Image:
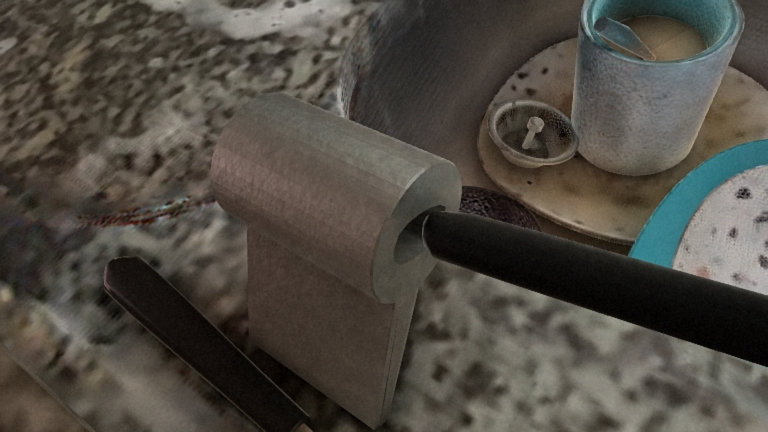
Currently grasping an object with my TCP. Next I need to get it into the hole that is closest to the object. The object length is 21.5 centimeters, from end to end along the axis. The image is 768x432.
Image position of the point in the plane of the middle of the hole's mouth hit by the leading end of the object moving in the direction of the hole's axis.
(414, 219)
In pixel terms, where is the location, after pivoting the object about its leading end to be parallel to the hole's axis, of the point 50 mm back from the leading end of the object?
(664, 340)
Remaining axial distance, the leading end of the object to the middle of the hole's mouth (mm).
5.0 mm
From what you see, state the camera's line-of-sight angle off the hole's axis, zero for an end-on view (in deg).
66°
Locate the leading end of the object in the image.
(433, 228)
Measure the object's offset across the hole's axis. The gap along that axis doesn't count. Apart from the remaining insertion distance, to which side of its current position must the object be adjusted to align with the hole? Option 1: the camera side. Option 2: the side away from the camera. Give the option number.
2
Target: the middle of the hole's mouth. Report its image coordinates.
(420, 234)
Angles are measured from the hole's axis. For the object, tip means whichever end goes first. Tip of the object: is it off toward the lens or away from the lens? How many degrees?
Away from the lens, 13°
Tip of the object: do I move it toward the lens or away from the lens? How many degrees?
Toward the lens, 13°
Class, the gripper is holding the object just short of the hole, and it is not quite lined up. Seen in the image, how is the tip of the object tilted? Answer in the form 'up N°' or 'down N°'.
down 7°
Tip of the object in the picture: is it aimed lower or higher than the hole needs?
lower
